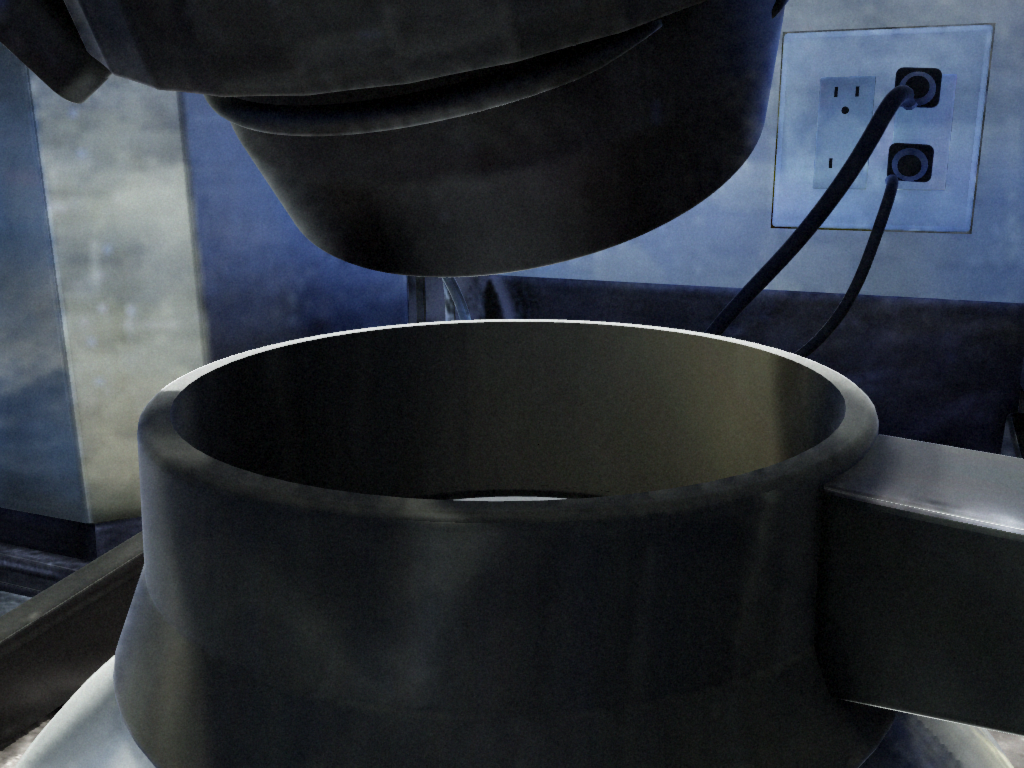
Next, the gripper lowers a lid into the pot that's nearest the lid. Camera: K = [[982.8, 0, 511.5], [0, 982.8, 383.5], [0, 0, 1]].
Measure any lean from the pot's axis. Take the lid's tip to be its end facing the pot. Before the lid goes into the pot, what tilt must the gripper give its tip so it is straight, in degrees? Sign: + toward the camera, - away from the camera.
+26°

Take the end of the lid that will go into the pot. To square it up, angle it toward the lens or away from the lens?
Toward the lens

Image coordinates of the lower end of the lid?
(520, 140)

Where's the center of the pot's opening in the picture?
(508, 383)

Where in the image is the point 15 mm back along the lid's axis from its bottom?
(497, 32)

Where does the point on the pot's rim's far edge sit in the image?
(509, 321)

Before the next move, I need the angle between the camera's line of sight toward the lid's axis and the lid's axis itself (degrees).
64 degrees

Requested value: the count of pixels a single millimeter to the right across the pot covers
7.0

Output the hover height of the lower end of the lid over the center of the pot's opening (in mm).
33.7 mm

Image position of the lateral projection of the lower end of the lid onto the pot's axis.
(505, 141)

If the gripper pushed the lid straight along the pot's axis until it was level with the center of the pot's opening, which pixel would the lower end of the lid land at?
(521, 383)

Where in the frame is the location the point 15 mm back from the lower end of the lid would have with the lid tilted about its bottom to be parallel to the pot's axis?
(519, 22)
